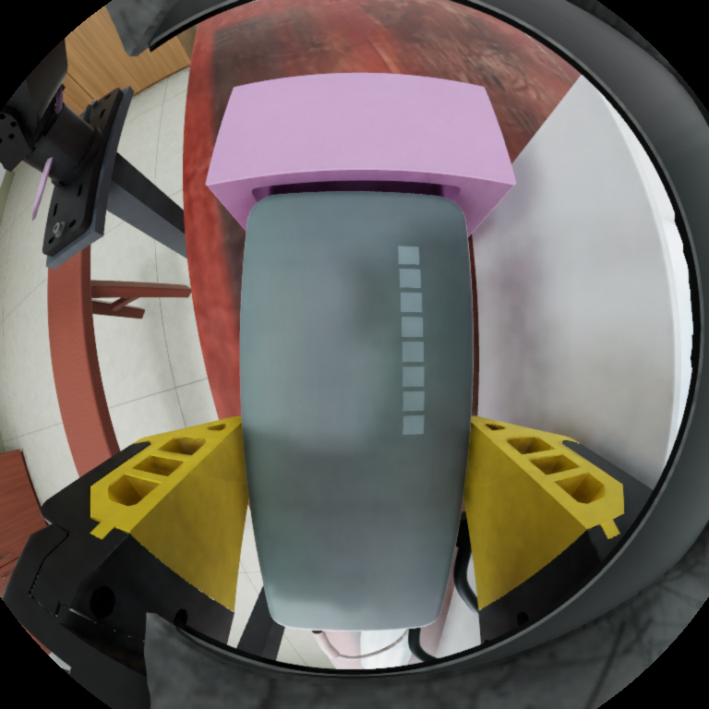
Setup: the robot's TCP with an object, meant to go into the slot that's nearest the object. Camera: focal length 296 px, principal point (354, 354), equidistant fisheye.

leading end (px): (356, 204)
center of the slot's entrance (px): (356, 199)
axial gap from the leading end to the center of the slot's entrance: 3.5 mm
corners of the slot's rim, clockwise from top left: (248, 188), (463, 186), (444, 217), (268, 219)
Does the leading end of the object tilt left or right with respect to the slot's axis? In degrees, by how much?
0.7 deg right
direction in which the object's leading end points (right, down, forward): [0.00, -1.00, -0.01]
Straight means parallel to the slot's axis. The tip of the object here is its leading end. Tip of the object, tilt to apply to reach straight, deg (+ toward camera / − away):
-1.6°
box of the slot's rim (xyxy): [248, 186, 463, 219]
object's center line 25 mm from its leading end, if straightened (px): (357, 271)
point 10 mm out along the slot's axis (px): (356, 223)
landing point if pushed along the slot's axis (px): (356, 196)
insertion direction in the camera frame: [-0.01, -1.00, 0.02]
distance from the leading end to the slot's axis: 1.7 mm
